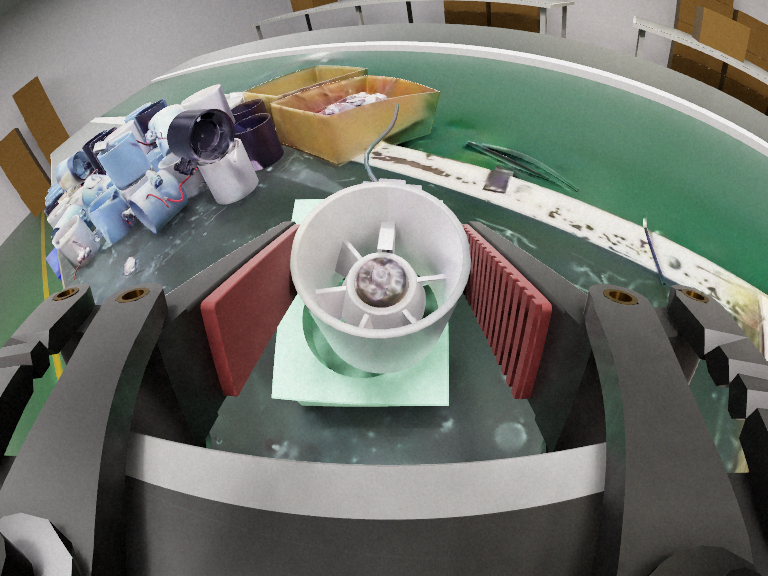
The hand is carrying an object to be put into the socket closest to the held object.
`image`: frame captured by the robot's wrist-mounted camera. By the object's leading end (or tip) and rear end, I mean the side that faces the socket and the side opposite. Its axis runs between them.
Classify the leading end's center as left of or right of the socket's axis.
right
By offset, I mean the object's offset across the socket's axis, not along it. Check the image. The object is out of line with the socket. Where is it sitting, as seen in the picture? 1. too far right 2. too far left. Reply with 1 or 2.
1
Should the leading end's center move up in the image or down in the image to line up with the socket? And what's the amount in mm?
down, 0.5 mm
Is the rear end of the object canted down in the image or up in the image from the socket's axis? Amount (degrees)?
up, 6°
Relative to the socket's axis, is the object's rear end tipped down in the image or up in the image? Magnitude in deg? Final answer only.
up, 6°
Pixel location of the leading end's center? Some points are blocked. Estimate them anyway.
(382, 312)
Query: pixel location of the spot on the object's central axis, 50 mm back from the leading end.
(380, 257)
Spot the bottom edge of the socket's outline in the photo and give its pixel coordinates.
(361, 378)
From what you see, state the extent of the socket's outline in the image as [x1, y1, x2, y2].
[302, 260, 423, 378]
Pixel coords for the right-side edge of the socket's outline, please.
(423, 316)
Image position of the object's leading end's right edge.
(444, 312)
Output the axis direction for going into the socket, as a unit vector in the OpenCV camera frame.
[0.02, 0.32, 0.95]
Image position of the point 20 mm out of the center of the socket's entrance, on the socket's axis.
(358, 305)
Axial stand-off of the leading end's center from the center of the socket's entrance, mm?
Unclear when looking along the axis: about 0 to 9 mm. A look from the side would help.
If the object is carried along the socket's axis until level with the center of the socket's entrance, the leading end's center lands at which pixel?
(383, 315)
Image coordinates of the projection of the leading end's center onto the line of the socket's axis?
(361, 314)
